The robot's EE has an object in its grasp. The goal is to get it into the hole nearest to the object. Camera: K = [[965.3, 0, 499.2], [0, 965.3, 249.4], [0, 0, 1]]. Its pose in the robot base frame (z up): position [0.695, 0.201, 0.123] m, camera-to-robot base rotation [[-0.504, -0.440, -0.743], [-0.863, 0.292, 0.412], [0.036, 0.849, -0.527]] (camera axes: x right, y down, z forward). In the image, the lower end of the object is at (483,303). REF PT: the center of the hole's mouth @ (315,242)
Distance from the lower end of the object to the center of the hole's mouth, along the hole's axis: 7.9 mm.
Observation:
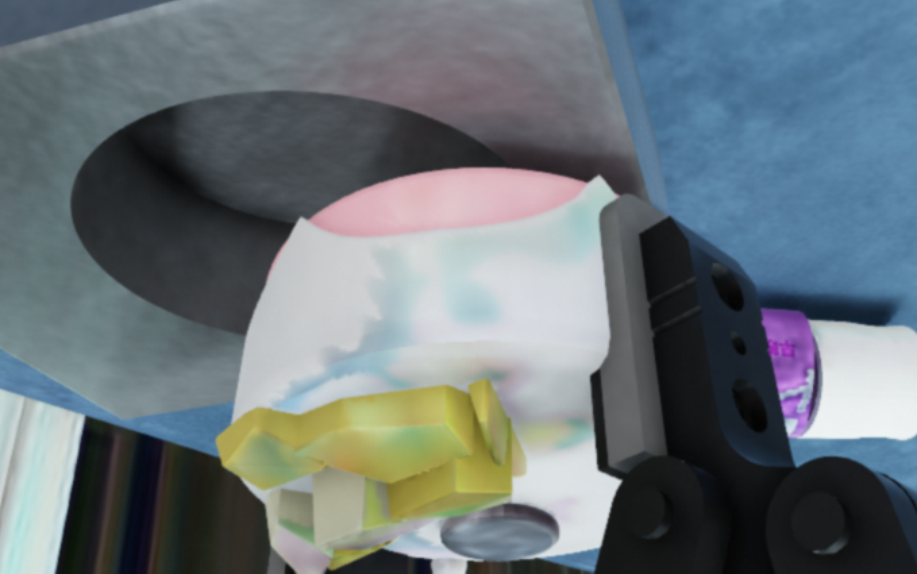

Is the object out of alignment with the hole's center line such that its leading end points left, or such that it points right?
Right

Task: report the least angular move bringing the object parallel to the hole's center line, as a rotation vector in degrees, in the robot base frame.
[-2, -5, 0]

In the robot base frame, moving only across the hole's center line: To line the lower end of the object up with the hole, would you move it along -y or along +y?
+y

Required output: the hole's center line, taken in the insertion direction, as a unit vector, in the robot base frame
[0.00, 0.00, -1.00]

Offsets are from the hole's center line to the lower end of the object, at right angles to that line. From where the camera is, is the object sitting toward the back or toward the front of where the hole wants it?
back

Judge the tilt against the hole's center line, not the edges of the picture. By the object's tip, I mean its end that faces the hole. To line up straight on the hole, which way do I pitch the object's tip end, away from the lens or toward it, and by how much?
Toward the lens, 5.0°

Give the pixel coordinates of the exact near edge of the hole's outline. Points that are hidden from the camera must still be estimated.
(297,91)

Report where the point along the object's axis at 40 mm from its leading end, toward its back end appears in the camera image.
(484,550)

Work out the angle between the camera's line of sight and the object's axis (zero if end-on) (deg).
56.2 degrees

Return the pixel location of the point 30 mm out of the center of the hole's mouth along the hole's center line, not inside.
(301,422)

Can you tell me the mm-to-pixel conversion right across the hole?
6.5

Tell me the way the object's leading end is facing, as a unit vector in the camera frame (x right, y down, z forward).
[-0.01, -0.80, 0.60]

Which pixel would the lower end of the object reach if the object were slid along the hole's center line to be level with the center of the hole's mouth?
(482,260)
